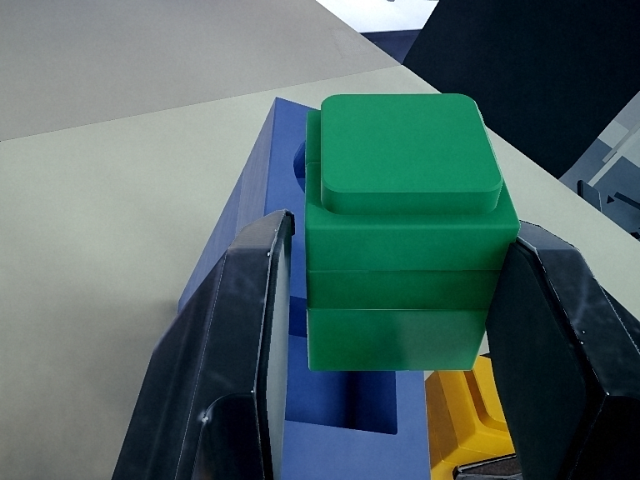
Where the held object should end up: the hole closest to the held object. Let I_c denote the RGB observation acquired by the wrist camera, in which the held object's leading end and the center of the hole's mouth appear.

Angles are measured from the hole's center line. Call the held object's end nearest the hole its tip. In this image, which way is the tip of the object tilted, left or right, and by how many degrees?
Right, 21 degrees

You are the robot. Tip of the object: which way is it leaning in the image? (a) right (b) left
a

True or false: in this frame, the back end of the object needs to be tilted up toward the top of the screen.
False

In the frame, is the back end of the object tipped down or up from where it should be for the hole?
up

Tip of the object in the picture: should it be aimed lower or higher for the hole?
higher

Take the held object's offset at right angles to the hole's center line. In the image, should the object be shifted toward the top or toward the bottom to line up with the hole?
Toward the bottom

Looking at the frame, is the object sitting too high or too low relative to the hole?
Too high

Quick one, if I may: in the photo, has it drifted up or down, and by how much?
Up, 1 mm

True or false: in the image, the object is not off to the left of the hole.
False

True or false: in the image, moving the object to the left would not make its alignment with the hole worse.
False

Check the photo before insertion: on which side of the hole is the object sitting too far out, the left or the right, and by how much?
The left, 4 mm
